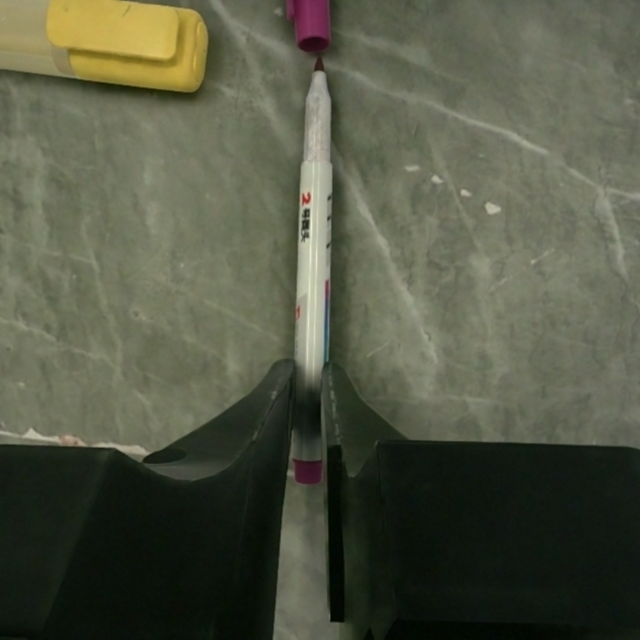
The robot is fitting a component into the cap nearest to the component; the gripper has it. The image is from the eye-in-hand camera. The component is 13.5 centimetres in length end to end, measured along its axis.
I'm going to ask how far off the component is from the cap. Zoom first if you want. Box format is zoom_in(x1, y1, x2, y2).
zoom_in(250, 30, 380, 160)
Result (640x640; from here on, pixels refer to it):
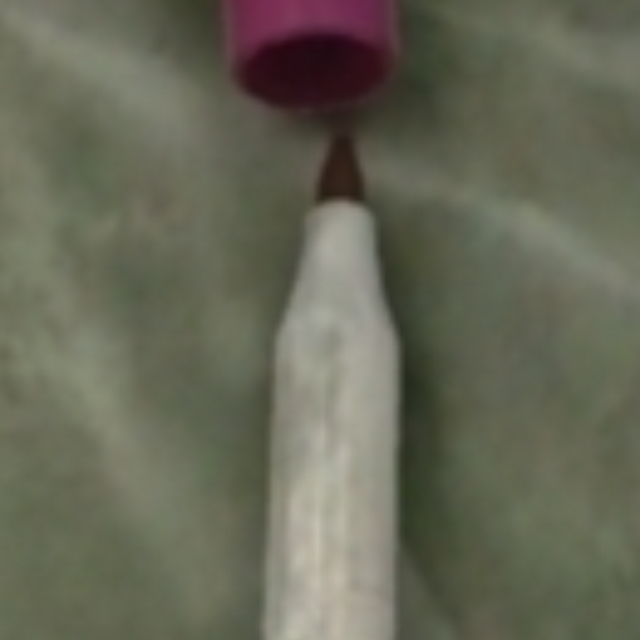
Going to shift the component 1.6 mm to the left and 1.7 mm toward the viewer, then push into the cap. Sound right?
No. Tilt the component's rear end 5 degrees to the right and 7 degrees away from the viewer, pivoting on its leading end. Then make that move, and push it straight in.
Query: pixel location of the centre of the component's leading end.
(342, 136)
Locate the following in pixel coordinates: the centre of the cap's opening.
(313, 71)
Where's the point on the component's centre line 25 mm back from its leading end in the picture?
(332, 512)
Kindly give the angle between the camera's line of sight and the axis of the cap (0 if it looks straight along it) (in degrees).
64 degrees
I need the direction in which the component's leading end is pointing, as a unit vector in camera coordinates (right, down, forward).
[0.03, -1.00, 0.03]
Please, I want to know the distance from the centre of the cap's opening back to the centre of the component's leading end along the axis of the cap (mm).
3.4 mm
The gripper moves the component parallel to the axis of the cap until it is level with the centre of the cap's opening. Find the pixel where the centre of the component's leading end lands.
(339, 82)
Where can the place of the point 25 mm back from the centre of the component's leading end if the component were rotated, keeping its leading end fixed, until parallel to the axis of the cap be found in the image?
(367, 527)
